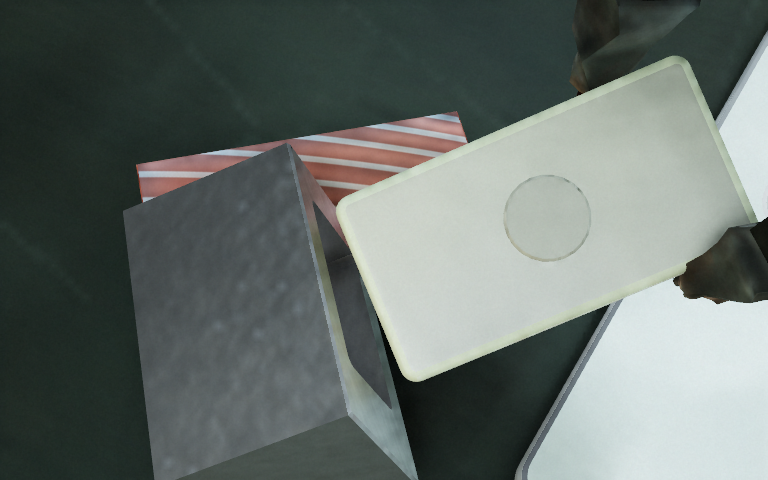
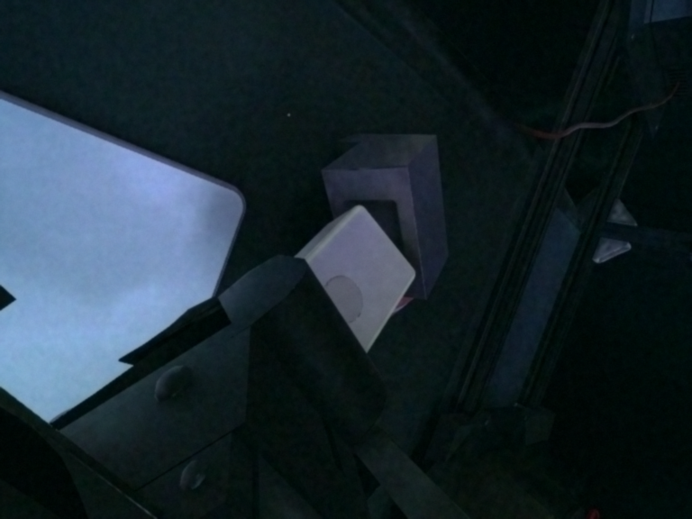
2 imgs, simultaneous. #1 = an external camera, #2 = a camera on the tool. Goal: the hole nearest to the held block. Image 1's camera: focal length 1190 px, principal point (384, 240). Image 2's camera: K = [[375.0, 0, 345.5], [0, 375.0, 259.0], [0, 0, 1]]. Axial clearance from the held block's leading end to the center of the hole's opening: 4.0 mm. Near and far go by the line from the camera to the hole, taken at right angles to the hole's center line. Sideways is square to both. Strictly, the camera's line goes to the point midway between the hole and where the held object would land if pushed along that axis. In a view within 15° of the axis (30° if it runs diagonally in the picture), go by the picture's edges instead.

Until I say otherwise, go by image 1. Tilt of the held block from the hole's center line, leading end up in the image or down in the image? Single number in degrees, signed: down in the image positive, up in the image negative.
1

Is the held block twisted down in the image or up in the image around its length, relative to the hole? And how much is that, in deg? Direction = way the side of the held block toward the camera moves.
down, 29°

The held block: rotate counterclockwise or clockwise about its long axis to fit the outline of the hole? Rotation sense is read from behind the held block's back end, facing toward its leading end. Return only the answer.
clockwise

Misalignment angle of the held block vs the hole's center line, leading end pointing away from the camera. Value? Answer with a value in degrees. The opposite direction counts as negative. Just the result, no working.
-8

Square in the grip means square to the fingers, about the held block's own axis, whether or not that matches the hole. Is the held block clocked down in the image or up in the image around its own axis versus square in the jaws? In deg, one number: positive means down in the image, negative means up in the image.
13
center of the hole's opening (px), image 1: (352, 304)
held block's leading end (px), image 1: (370, 295)
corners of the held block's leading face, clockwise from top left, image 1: (330, 203), (341, 216), (406, 380), (402, 384)
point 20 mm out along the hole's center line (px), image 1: (448, 266)
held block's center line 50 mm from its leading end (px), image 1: (612, 198)
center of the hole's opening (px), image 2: (376, 241)
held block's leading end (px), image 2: (373, 246)
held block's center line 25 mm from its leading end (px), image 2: (340, 285)
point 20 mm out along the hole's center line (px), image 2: (355, 267)
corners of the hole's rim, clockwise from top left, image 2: (342, 200), (395, 199), (409, 281), (360, 276)
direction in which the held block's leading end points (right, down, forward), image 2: [0.53, -0.59, 0.60]
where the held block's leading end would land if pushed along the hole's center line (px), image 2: (377, 241)
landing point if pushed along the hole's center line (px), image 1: (351, 303)

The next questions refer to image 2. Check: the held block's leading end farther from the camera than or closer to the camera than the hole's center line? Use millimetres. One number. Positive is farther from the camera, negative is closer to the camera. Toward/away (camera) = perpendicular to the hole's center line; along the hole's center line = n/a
-0.3

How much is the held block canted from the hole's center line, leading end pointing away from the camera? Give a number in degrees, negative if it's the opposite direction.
-8

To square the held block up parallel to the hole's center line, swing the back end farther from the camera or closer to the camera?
closer
